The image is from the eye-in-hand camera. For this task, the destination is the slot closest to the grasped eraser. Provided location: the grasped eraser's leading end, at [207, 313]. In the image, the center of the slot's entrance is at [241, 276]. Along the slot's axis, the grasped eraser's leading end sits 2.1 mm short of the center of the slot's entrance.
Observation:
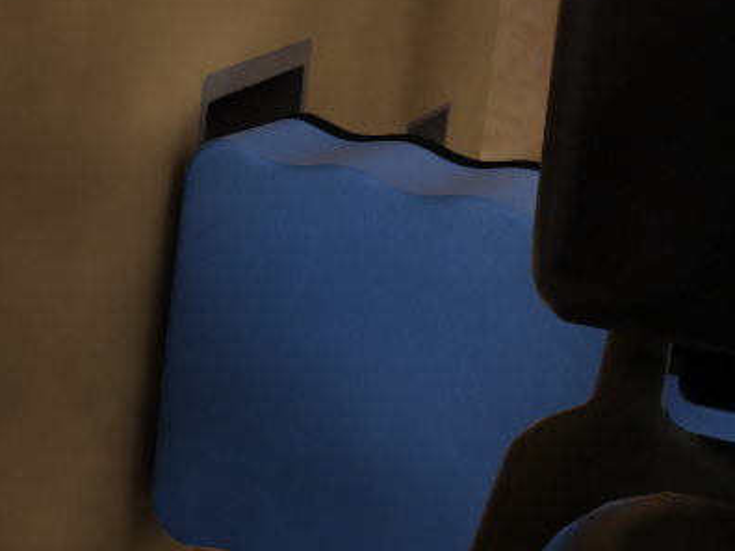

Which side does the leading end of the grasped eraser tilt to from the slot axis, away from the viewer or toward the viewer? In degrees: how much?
1° toward

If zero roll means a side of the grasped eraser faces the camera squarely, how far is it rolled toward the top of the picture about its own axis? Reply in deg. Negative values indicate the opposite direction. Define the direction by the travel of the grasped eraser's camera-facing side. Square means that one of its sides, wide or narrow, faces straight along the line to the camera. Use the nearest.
-23

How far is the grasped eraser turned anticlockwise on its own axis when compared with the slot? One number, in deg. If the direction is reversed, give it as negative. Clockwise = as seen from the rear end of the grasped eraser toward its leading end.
-5

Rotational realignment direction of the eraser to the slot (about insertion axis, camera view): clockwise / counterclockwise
counterclockwise

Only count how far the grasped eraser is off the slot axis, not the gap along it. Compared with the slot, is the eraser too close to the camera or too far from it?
Too close

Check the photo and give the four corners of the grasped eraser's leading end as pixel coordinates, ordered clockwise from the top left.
[181, 144], [269, 119], [230, 454], [142, 519]

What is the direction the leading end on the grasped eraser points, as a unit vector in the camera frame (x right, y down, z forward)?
[-0.90, -0.19, 0.39]

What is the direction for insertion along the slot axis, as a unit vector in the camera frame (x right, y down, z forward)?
[-0.89, -0.21, 0.40]

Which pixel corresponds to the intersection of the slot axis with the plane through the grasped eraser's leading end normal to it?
[255, 280]

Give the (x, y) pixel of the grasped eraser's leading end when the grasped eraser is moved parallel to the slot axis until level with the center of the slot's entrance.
[194, 308]

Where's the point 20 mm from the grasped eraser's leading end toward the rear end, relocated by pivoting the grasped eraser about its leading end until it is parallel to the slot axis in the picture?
[347, 356]
